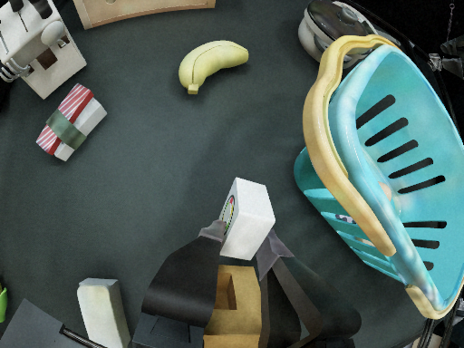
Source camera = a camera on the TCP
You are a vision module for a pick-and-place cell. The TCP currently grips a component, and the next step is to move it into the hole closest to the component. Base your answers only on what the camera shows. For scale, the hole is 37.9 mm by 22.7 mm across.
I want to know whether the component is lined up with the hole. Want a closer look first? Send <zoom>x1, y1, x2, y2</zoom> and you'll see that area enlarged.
<zoom>120, 138, 330, 348</zoom>
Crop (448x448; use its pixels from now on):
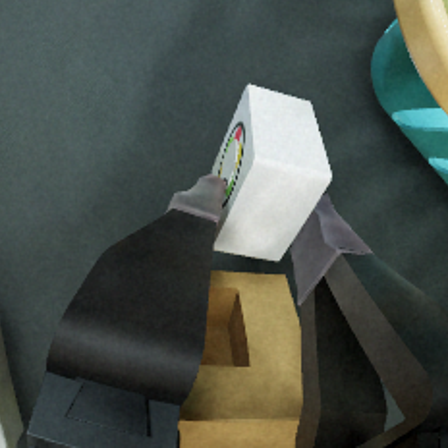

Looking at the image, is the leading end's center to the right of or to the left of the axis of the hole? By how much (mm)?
1.9 mm right

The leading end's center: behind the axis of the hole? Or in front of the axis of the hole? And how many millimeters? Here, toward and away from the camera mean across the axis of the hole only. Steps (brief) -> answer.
Leading end at x=242, y=213, hole at x=211, y=322
Gap along the axis ≈ 35.9 mm
Pushed straight in, it lands at x=224, y=292
Its miss has a component of 32.4 px away from the viewer
Scale that way ≈ 1.91 px/mm
Offset = 32.4 / 1.91 = 17.0 mm
So: 17.0 mm behind

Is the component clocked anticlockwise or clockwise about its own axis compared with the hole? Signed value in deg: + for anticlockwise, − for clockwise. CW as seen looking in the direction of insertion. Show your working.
Across its leading end, its midline runs from x=211, y=206 to x=272, y=219
Matched to the hole, that would run from x=211, y=207 to x=272, y=219
So it's rolled about 1° clockwise
So: -1

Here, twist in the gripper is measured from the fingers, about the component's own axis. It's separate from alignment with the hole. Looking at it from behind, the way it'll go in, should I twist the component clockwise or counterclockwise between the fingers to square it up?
clockwise

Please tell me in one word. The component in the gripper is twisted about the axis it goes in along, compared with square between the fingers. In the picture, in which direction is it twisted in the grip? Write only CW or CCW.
CCW

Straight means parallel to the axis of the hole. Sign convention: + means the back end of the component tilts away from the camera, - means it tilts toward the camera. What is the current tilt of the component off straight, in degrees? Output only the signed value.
-12

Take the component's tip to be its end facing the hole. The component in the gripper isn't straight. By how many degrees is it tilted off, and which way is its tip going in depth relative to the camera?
12°, tip away from the camera
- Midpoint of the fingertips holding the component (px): x=260, y=195
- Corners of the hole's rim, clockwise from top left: x=177, y=283, x=238, y=288, x=251, y=367, x=177, y=363
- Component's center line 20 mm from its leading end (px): x=264, y=170
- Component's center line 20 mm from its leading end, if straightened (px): x=254, y=159
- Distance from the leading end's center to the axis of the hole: 17.1 mm
